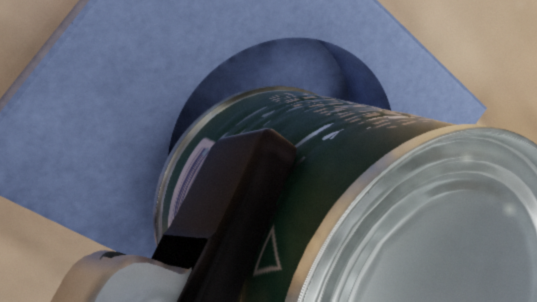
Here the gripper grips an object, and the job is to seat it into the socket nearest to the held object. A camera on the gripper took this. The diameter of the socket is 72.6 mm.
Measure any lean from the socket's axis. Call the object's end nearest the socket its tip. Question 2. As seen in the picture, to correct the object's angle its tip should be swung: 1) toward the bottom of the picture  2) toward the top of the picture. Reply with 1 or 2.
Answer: 2
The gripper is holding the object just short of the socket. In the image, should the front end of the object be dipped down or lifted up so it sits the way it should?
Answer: up
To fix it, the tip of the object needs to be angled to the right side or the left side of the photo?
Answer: It needs to be angled to the right side.
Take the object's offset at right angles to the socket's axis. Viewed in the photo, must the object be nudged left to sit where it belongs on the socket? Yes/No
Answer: No
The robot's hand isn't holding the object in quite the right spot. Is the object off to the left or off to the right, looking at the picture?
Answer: It's off to the left.
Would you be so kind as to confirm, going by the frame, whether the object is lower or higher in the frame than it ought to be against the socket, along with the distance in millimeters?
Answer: Lower, 9.7 mm
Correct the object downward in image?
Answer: No
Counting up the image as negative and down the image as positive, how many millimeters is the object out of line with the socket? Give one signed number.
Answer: +9.7 mm
